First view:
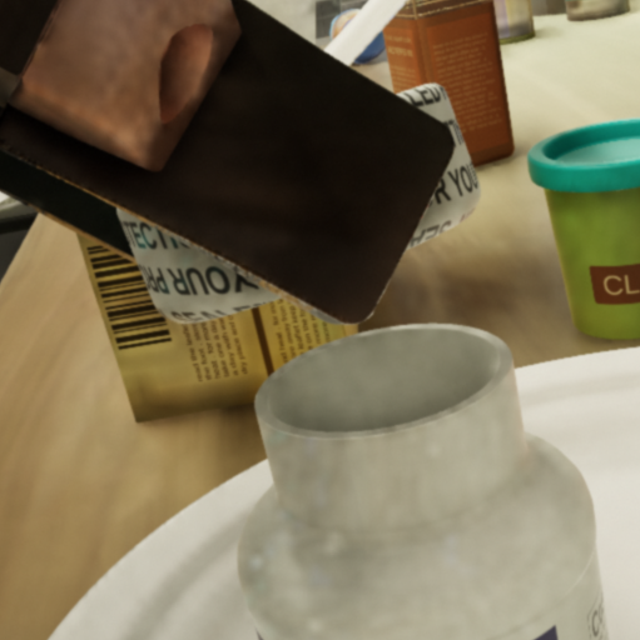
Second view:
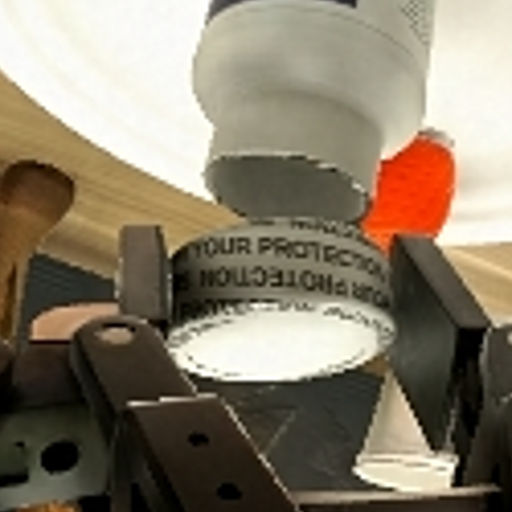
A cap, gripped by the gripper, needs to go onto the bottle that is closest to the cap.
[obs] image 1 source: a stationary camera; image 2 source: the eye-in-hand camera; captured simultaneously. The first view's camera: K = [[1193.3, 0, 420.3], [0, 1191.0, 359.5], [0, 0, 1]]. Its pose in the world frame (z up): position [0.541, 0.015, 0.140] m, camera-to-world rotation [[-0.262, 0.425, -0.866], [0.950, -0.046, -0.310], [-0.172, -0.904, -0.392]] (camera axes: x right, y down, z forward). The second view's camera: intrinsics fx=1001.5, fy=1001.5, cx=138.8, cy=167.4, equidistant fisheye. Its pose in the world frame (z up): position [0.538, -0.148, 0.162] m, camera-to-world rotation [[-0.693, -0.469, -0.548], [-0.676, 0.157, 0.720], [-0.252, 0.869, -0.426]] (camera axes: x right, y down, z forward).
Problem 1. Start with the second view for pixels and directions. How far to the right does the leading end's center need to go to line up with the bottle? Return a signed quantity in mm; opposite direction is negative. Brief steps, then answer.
Leading end at (273, 264), bottle at (286, 194)
Gap along the axis ≈ 15.5 mm
Pushed straight on, it lands at (290, 186)
Its miss has a component of 2.3 px to the right
Scale that way ≈ 5.5 px/mm
Offset = 2.3 / 5.5 = 0.4 mm
Answer: -0.4
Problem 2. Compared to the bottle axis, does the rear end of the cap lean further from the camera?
no
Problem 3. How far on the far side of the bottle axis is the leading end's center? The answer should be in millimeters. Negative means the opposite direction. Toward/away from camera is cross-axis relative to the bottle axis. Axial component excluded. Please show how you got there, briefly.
The second view: leading end at (273, 264), bottle at (286, 194)
The first view: leading end at (326, 265), bottle at (382, 375)
Let g be the gap along the axis, d the offset away from the second view's camera, and s the offset to the right in the second view
s ≈ 0.4 mm
In the second view it looks 12.3 mm out along the axis: 0.9 g + 0.43 d = 12.3
In the first view it looks -3.8 mm across the axis (right is positive): 0.91 d - 0.42 s = -3.8
Solving: g = 15.6 mm, d = -4.0 mm
Answer: -4.0
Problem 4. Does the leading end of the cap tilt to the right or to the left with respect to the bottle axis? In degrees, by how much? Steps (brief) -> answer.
Leading end at (273, 264)
10 mm back along its center line: (277, 318)
If it were straight, that would be at (262, 318)
The difference has a component of 15.2 px to the right
At about 5.89 px/mm, that's 15.2 / 5.89 = 2.6 mm
Its rear end leans asin(2.6 / 10) = 15° that way, so its leading end points to the left
Answer: left, 15 degrees
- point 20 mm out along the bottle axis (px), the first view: (350, 219)
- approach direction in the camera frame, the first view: [0.17, 0.90, 0.39]
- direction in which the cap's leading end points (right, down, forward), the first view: [0.34, 0.92, 0.19]
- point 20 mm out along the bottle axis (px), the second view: (264, 295)
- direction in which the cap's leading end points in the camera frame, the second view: [0.00, -0.87, 0.50]
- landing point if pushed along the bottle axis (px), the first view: (352, 385)
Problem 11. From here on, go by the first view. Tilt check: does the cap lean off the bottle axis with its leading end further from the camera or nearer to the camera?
nearer
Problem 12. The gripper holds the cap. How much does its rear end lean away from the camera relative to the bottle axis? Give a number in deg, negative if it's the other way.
12
